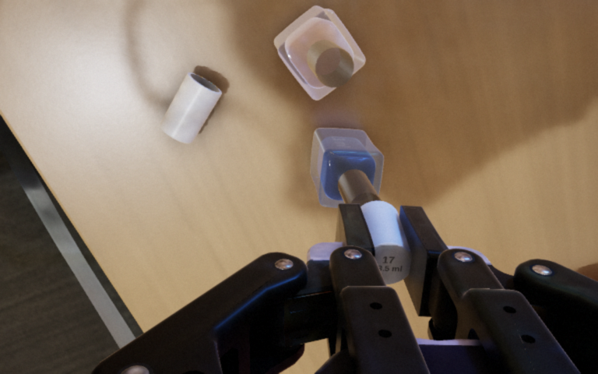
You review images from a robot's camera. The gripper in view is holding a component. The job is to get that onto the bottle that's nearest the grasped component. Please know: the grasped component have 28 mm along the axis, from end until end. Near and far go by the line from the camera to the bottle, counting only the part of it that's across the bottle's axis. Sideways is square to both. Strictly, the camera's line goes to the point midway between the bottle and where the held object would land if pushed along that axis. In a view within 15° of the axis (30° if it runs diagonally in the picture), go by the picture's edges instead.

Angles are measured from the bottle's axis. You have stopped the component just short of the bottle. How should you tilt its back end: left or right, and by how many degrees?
Right, 7°

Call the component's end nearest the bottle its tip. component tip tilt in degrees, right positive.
7

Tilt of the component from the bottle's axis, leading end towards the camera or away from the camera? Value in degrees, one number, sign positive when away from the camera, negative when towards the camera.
-1

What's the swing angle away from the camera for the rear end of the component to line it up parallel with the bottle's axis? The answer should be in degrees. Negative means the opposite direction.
-1

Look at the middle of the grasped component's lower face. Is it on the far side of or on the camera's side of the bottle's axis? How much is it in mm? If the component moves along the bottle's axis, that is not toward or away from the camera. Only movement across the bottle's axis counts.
far side, 4 mm
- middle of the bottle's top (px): (366, 208)
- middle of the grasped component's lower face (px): (375, 220)
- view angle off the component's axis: 32 deg
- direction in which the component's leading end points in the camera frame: [0.00, -0.45, 0.89]
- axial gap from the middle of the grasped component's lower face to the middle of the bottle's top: 5 mm
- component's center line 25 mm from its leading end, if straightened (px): (394, 255)
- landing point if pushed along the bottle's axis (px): (372, 215)
